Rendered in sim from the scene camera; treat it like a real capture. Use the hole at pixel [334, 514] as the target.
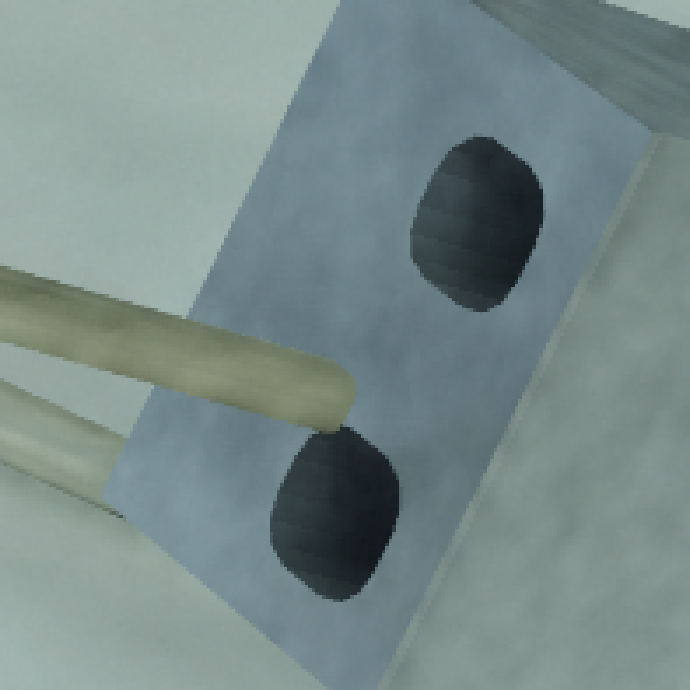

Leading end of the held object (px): (327, 396)
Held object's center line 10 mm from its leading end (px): (210, 362)
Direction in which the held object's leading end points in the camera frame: [0.73, 0.23, 0.64]
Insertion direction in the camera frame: [0.73, 0.22, 0.65]
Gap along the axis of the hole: 6.4 mm
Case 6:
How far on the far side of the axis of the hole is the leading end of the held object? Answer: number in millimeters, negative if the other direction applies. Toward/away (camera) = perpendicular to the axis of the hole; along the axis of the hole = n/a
-3.6
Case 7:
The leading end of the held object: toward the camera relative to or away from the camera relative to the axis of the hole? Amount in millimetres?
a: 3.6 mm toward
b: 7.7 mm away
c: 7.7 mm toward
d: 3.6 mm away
a
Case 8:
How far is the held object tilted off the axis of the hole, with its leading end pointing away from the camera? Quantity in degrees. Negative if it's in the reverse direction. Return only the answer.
-1
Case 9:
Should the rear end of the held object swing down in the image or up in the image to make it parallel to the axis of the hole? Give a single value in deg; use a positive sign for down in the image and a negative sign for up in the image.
1
